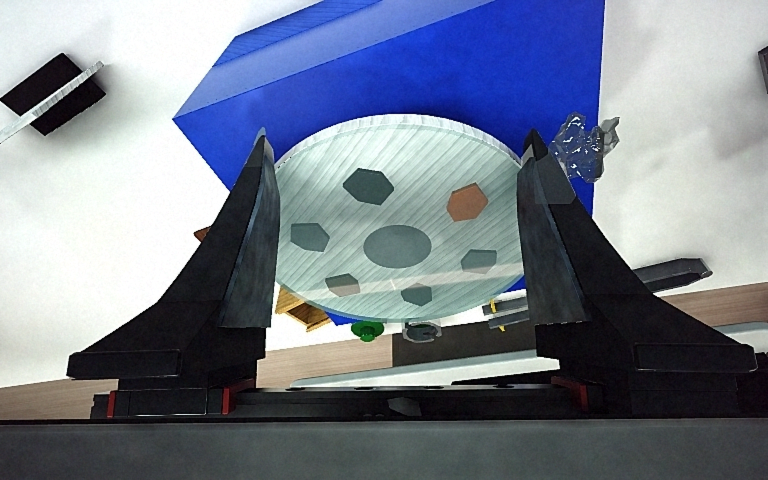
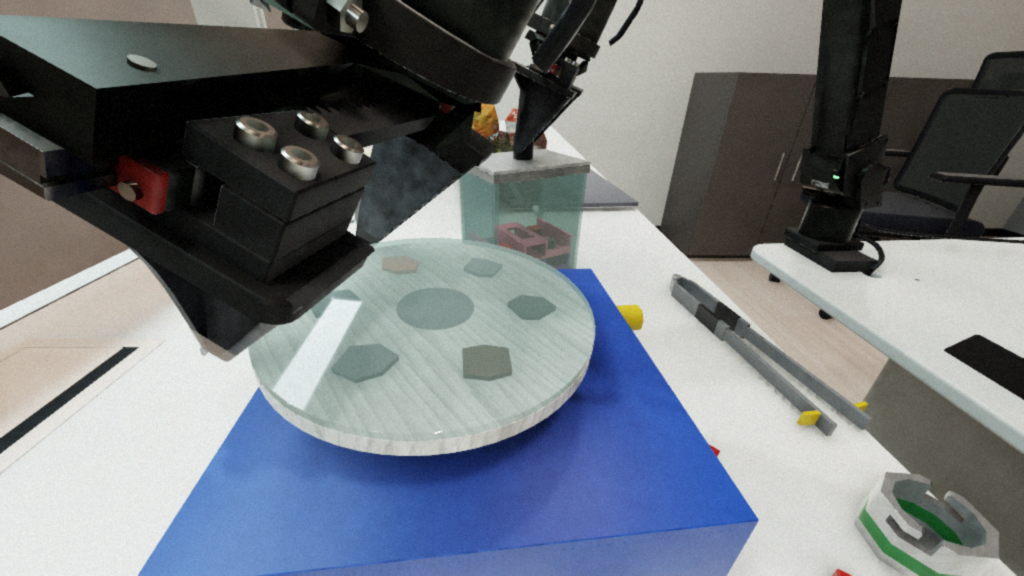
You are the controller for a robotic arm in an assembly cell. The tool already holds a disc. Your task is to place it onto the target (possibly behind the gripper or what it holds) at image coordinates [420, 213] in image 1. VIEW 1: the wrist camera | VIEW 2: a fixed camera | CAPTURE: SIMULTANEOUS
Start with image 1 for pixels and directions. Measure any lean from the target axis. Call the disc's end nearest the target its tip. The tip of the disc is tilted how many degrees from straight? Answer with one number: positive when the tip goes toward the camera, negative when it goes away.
+3°

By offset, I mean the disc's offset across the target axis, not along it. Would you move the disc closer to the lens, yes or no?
No
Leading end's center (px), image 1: (397, 237)
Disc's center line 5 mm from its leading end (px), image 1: (397, 246)
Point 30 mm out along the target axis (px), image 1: (424, 256)
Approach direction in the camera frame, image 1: [-0.01, -0.71, 0.70]
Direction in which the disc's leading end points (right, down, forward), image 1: [0.00, -0.76, 0.66]
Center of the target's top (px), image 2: (467, 354)
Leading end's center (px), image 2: (436, 319)
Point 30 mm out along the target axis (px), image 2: (465, 297)
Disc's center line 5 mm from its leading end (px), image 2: (435, 309)
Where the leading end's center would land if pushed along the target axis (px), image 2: (440, 369)
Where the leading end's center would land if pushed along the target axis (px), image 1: (395, 200)
